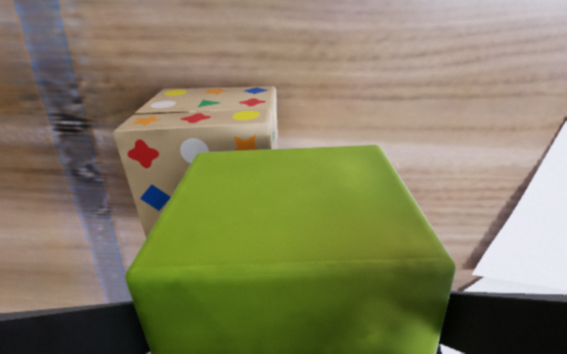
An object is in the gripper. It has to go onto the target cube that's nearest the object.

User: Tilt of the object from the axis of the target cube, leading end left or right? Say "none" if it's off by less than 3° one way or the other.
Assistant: none
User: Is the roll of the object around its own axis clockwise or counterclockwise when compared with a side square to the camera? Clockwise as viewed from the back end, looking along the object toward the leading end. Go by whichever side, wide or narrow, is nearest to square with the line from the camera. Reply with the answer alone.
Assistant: counterclockwise
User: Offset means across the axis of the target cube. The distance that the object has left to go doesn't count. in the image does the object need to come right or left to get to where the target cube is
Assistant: left
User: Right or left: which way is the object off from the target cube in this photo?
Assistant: It's off to the right.
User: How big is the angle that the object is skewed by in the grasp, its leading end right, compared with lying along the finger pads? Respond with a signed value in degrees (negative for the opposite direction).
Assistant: 0.5
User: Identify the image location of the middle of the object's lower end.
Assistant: [291, 223]
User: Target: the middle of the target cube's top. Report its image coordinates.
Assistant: [203, 195]
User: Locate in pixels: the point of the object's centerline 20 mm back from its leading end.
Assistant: [292, 262]
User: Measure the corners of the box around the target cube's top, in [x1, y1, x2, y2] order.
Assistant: [109, 122, 280, 254]
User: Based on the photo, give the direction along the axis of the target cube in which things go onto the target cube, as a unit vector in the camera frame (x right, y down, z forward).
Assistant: [0.00, -0.48, 0.88]
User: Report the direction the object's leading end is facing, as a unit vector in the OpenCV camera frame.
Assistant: [0.01, -0.46, 0.89]
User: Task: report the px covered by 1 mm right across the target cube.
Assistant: 2.7
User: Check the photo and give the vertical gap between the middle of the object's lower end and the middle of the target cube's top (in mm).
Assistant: 14.4 mm
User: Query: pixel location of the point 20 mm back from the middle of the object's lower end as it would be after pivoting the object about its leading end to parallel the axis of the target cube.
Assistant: [292, 264]
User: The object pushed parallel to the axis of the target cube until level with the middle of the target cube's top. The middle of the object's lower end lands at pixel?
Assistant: [290, 200]
